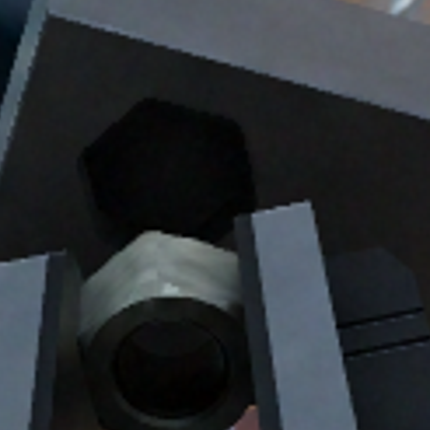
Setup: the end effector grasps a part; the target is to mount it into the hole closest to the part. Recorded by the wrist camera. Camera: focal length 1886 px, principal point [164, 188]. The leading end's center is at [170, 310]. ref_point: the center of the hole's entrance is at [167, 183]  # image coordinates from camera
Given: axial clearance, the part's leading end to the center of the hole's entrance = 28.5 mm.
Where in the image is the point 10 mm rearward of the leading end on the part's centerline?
[171, 367]
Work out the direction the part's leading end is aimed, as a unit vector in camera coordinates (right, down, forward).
[-0.01, -0.41, 0.91]
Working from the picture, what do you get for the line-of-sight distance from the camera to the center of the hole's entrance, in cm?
19.3 cm
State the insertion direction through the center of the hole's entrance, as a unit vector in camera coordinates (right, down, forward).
[-0.02, -0.46, 0.89]
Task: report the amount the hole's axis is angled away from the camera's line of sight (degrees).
27.1
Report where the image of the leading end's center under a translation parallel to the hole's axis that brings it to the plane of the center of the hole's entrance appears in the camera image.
[165, 166]
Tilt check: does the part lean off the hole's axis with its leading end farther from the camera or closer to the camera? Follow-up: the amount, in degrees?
2.8° farther
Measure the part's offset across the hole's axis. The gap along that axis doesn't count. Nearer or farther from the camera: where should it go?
farther
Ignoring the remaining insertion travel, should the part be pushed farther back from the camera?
Yes.
